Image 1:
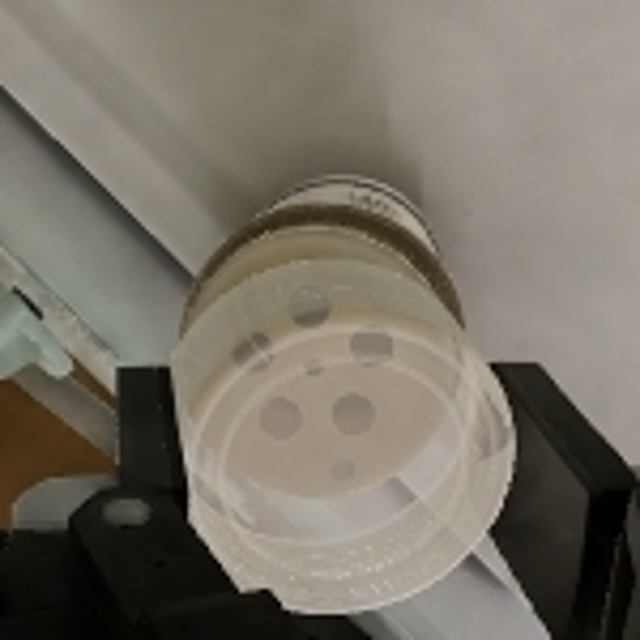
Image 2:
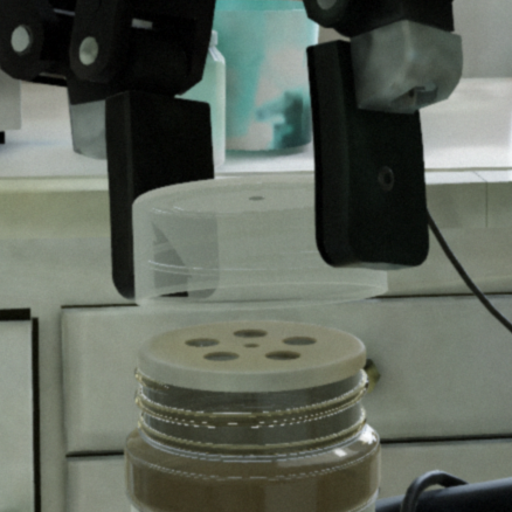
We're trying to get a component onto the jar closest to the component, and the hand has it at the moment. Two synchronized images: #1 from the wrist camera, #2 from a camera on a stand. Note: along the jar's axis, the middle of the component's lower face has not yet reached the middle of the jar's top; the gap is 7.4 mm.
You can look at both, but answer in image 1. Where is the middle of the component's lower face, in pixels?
(317, 409)
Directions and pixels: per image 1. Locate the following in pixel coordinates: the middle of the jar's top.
(313, 368)
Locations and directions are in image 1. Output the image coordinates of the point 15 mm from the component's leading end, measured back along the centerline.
(339, 461)
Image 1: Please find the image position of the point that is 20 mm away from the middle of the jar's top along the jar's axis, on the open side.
(305, 400)
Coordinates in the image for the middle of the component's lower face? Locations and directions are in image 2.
(261, 297)
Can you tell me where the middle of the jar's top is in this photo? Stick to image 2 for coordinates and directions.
(251, 344)
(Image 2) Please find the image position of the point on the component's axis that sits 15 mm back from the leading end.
(257, 212)
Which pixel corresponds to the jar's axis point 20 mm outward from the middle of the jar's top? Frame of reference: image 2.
(249, 230)
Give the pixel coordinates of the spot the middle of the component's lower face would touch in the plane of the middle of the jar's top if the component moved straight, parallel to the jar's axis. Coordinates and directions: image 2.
(262, 339)
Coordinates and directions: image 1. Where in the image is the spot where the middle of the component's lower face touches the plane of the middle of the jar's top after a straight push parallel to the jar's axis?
(320, 397)
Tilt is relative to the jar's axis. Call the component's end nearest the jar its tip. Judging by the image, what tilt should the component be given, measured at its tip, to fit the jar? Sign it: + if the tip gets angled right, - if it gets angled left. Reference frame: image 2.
-2°
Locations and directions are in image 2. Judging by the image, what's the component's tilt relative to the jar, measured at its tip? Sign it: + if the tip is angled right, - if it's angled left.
2°
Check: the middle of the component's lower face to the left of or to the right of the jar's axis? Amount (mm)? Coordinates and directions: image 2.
right, 1.9 mm
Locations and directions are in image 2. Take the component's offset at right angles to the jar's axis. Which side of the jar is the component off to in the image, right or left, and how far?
Right, 1.9 mm
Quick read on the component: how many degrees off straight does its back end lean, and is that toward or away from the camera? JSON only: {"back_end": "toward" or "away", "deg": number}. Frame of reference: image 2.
{"back_end": "away", "deg": 18}
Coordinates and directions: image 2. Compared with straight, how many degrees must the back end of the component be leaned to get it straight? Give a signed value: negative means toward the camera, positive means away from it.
-18°
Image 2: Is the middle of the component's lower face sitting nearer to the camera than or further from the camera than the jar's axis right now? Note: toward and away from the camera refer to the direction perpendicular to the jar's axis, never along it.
further
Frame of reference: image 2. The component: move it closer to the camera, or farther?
Closer
